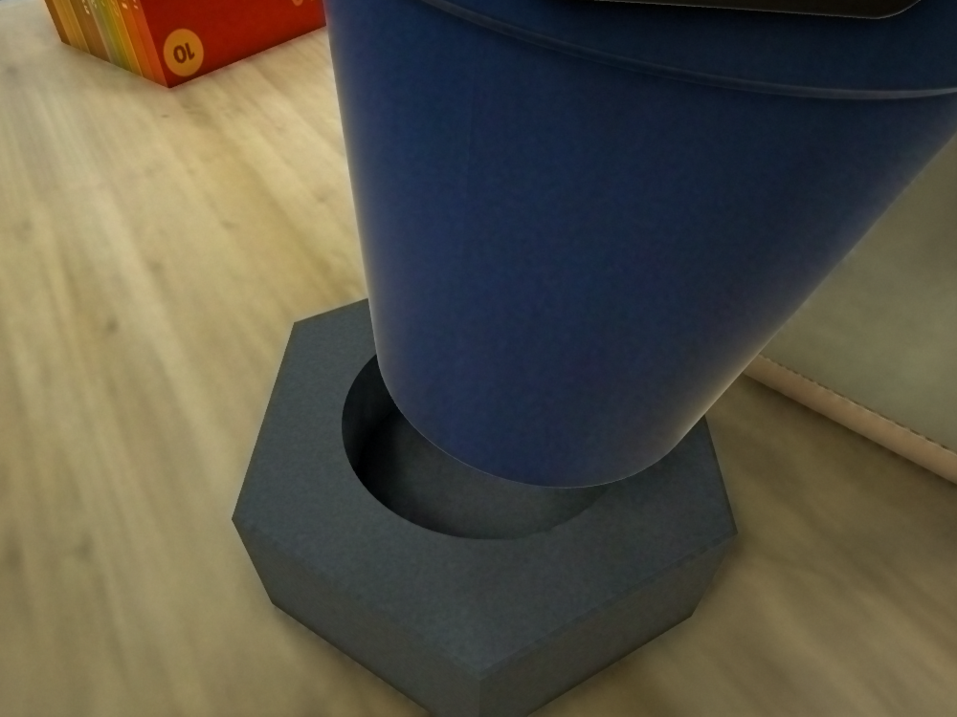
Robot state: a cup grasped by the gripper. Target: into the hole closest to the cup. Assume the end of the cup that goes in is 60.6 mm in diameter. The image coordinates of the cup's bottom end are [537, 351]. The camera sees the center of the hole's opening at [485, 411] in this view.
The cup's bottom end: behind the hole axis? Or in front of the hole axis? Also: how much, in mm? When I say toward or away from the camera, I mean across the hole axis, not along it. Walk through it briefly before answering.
Bottom at [537, 351], hole at [485, 411]
Gap along the axis ≈ 31.3 mm
Pushed straight in, it lands at [526, 458]
Its miss has a component of 43.8 px toward the viewer
Scale that way ≈ 3.72 px/mm
Offset = 43.8 / 3.72 = 11.8 mm
Final answer: in front, 11.8 mm
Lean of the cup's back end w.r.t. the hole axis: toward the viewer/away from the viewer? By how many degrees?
toward, 2 deg
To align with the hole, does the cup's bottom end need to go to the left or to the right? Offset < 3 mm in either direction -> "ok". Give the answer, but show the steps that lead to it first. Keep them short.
Bottom at [537, 351], hole at [485, 411]
Gap along the axis ≈ 31.3 mm
Pushed straight in, it lands at [526, 458]
Its miss has a component of 44.2 px to the right
Scale that way ≈ 4.69 px/mm
Offset = 44.2 / 4.69 = 9.4 mm
Final answer: left
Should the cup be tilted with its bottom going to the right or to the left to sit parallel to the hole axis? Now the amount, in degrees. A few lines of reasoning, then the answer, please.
Bottom at [537, 351]
50 mm back along its center line: [617, 72]
If it were straight, that would be at [567, 61]
The difference has a component of 49.4 px to the right
At about 8.42 px/mm, that's 49.4 / 8.42 = 5.9 mm
Its back end leans asin(5.9 / 50) = 7° that way, so its bottom points to the left
Final answer: right, 7 deg
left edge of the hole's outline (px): [345, 401]
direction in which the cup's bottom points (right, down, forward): [-0.12, 0.67, 0.74]
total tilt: 7 deg
